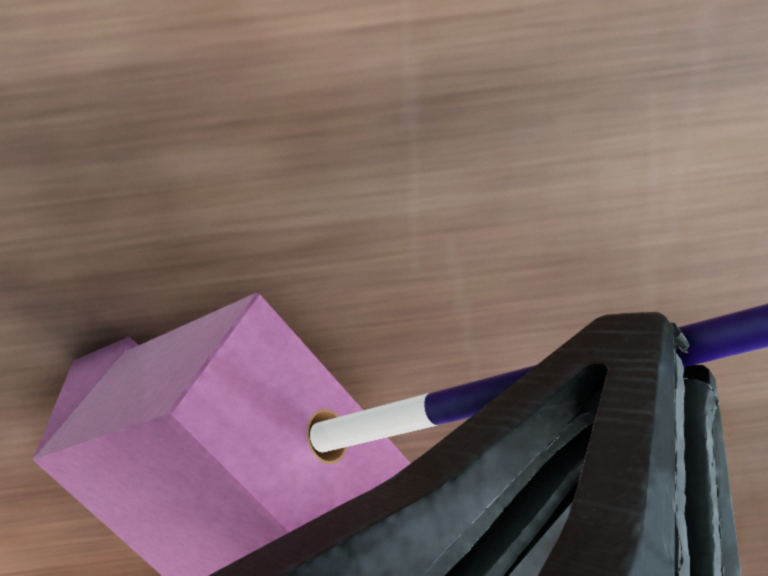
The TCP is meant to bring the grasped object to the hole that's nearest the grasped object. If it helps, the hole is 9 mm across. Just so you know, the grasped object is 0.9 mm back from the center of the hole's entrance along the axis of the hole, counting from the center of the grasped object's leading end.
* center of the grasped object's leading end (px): (320, 437)
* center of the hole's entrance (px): (327, 436)
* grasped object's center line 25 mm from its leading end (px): (429, 410)
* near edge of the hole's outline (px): (309, 440)
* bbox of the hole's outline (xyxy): [308, 411, 345, 461]
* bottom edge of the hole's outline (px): (333, 460)
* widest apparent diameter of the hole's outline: 50 px
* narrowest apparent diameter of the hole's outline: 36 px
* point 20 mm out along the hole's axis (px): (407, 416)
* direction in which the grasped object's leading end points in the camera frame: [-0.76, 0.28, 0.59]
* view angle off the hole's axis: 43 degrees
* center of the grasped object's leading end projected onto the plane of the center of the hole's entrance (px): (317, 438)
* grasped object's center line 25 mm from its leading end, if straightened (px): (422, 411)
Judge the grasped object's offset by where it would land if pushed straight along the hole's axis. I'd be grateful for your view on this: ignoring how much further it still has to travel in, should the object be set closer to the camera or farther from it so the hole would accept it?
farther
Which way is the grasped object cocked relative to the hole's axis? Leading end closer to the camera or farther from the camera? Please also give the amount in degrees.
4 degrees closer
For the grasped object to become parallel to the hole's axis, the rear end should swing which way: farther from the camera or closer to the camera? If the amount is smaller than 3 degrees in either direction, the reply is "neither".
closer
